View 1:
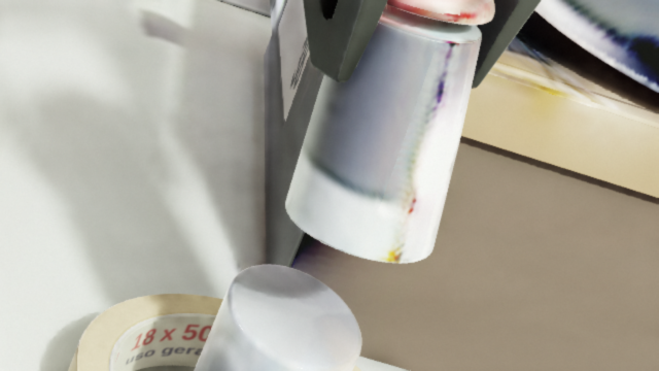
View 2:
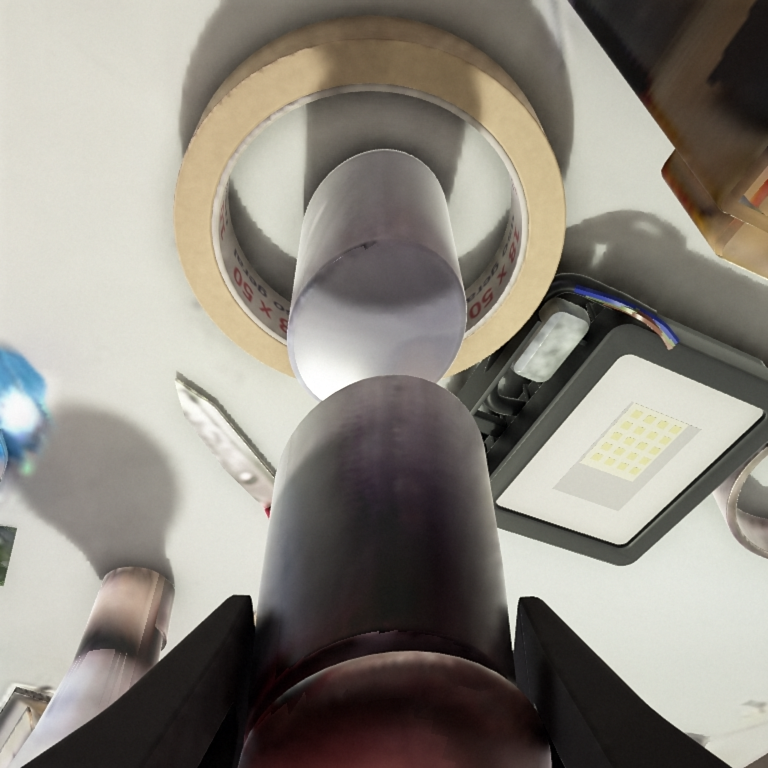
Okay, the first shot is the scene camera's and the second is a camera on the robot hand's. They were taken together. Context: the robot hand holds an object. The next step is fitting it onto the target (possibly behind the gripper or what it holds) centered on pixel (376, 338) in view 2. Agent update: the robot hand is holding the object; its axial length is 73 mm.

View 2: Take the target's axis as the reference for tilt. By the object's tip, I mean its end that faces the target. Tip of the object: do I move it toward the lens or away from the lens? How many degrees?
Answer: Toward the lens, 12.7°
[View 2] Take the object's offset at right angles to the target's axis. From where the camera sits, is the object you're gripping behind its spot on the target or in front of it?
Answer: Behind
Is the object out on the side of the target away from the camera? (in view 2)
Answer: Yes
